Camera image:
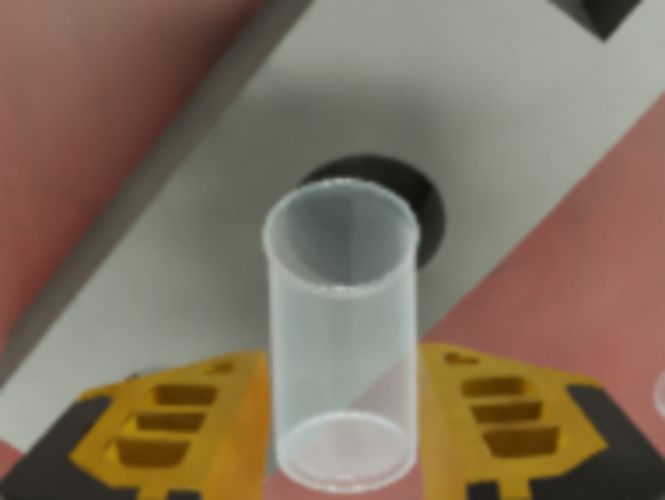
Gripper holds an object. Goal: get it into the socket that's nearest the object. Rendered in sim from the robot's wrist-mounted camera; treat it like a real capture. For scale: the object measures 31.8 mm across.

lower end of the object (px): [341, 236]
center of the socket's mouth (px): [365, 224]
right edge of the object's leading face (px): [418, 233]
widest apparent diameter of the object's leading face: 155 px
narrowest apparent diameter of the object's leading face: 113 px
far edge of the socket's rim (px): [366, 287]
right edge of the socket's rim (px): [446, 221]
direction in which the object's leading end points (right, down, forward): [-0.01, -0.49, 0.87]
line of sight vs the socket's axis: 33.9°
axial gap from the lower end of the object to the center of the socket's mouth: 14.4 mm
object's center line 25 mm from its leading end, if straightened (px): [341, 312]
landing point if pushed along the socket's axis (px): [341, 199]
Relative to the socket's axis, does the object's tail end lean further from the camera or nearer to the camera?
further
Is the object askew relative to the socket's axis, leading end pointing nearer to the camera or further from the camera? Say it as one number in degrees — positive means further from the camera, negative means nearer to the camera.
-8.1
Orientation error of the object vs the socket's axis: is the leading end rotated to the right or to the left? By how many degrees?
0.8° left
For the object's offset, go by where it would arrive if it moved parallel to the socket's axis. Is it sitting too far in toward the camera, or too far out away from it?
Too far in toward the camera
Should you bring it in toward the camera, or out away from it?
Out away from it
